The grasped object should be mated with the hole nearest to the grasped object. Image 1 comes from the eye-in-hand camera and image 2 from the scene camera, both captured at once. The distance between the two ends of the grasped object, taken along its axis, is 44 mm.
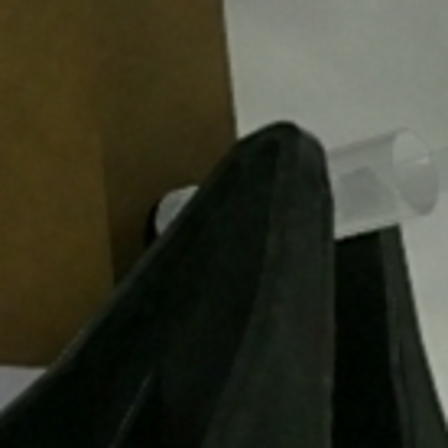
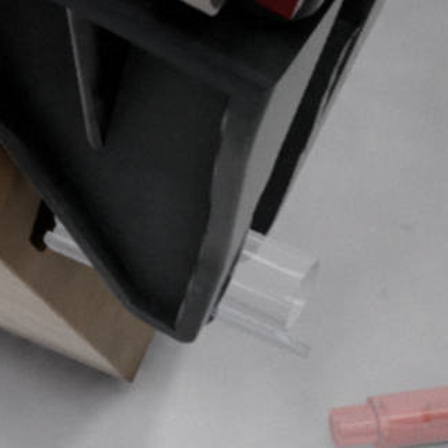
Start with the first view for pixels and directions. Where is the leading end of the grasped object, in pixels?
(191, 230)

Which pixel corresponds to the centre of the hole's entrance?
(188, 243)

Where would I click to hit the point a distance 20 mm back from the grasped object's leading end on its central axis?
(299, 204)

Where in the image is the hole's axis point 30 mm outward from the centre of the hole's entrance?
(353, 219)

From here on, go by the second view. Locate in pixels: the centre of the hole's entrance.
(60, 195)

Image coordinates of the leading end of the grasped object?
(68, 202)

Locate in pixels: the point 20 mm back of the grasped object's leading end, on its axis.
(180, 252)

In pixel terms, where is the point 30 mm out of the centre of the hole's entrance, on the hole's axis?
(234, 260)

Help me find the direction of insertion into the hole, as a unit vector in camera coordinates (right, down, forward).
[-0.85, -0.33, 0.41]

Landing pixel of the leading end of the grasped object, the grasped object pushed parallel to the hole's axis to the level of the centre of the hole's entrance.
(63, 200)

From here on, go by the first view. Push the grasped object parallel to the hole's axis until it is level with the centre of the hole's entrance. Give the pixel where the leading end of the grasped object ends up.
(187, 230)

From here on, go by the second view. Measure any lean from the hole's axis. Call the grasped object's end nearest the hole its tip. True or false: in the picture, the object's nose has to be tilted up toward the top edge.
False

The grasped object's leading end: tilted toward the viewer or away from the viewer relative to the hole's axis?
toward

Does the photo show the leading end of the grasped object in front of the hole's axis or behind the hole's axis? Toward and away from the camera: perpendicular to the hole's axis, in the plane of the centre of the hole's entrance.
behind

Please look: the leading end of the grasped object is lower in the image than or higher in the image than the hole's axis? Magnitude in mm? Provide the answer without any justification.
0.5 mm lower
